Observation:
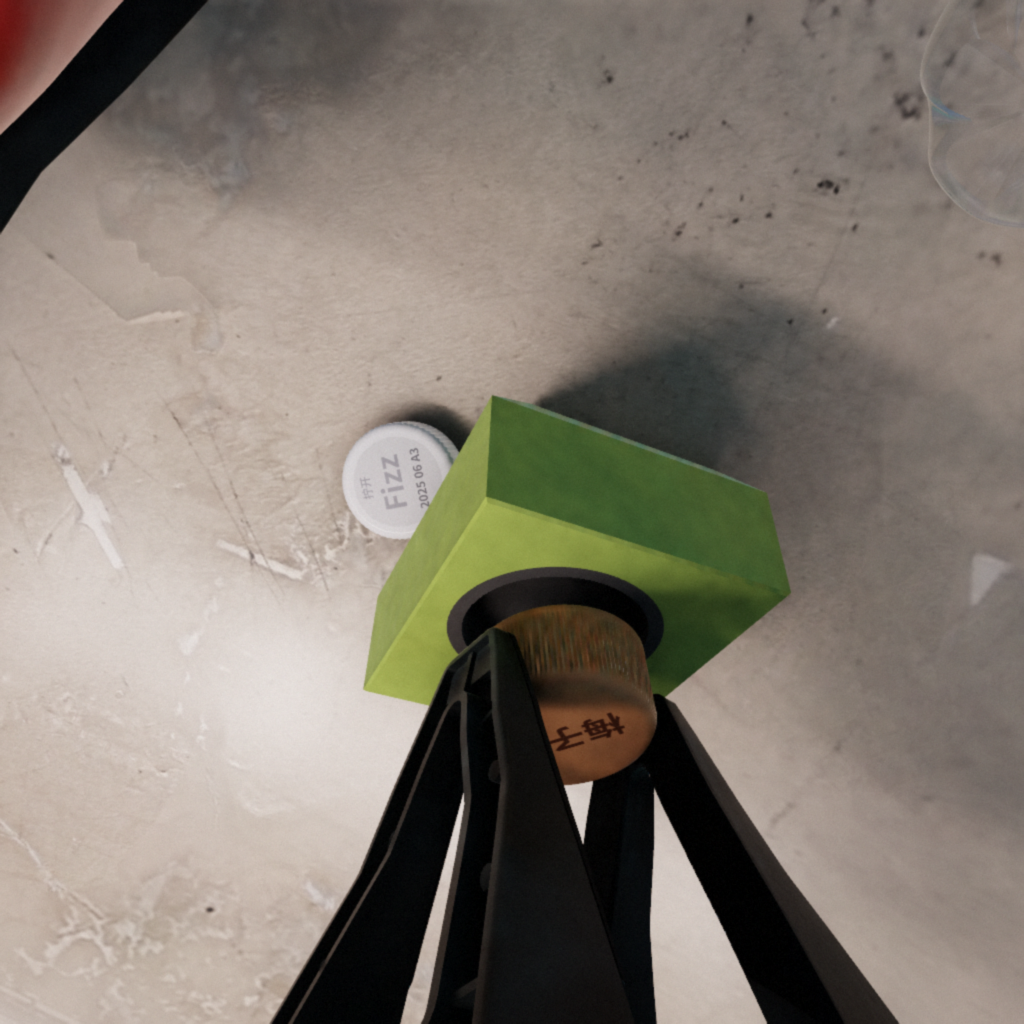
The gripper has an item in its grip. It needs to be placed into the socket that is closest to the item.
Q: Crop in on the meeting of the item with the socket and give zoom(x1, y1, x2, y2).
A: zoom(340, 450, 710, 820)
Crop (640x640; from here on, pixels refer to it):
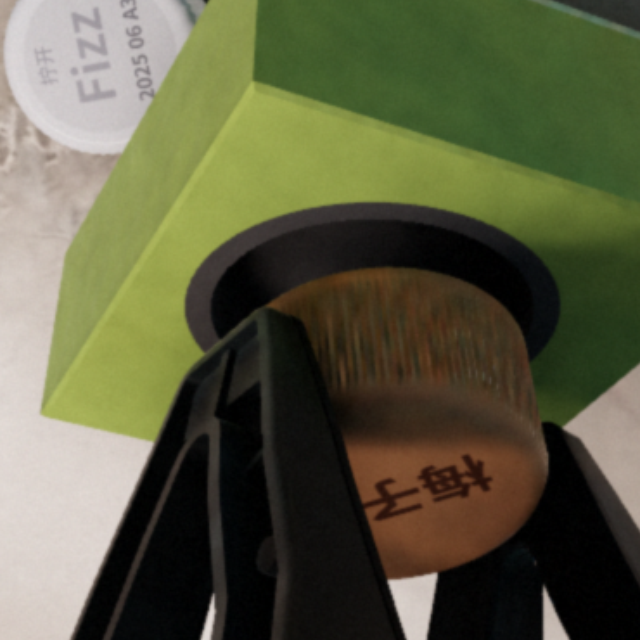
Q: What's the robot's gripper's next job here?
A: Swing the item's tail end 4° to the left and 8° away from the viewer, pivoting on its leading end. Then slide it straight in.
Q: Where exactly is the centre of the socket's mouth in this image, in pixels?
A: x=371, y=316
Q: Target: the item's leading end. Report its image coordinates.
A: x=375, y=369
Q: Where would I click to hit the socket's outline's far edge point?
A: x=372, y=398
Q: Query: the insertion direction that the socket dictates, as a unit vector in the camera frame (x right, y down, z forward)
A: [0.02, -0.75, 0.66]
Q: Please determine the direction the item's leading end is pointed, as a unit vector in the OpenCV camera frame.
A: [-0.05, -0.65, 0.76]
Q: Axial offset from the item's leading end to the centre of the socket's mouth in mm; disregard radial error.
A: 5.9 mm
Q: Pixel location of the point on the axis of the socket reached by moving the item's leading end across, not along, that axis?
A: x=372, y=366
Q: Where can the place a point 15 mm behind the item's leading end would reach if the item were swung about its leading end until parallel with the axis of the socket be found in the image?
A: x=377, y=510
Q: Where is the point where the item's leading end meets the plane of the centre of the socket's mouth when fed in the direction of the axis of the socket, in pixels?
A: x=374, y=319
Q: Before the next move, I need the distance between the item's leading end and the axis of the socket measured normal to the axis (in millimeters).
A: 0.7 mm
